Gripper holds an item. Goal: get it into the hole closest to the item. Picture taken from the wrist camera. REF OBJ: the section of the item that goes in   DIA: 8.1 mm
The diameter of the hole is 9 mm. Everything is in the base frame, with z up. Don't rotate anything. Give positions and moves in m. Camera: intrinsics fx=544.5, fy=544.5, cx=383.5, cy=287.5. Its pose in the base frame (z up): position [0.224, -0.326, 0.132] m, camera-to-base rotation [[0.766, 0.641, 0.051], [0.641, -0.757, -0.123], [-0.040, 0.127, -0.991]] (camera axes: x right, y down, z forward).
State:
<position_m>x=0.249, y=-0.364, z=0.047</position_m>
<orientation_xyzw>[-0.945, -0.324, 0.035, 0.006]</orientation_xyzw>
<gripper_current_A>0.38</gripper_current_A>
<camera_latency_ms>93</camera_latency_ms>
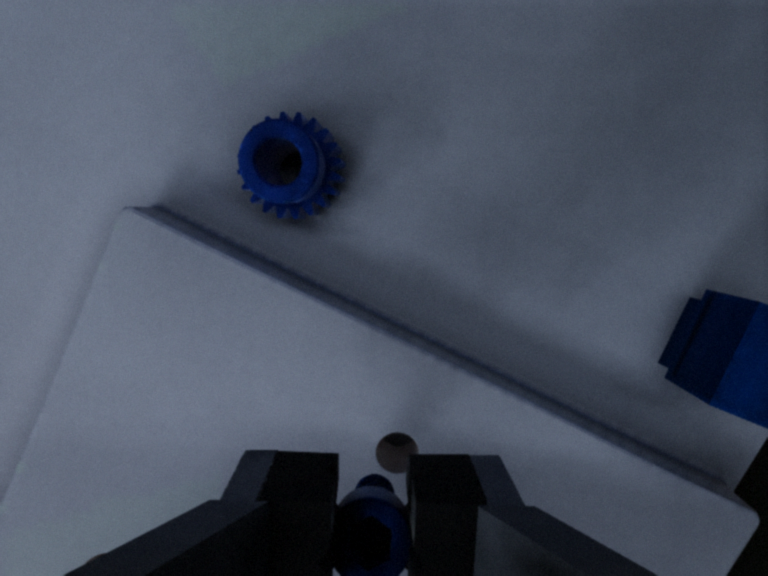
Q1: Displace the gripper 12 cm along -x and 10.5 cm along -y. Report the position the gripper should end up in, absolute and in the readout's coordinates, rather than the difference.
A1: x=0.129, y=-0.469, z=0.047

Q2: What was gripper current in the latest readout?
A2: 0.38 A

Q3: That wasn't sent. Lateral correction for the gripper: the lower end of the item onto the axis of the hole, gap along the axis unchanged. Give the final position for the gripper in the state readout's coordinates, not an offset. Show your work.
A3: Now at x=0.249, y=-0.364, z=0.047
Move by x=0.001, y=0.006, z=0.000
x: 0.249 + 0.001 = 0.250
y: -0.364 + 0.006 = -0.358
z: 0.047 + 0.000 = 0.047
Answer: x=0.250, y=-0.358, z=0.047
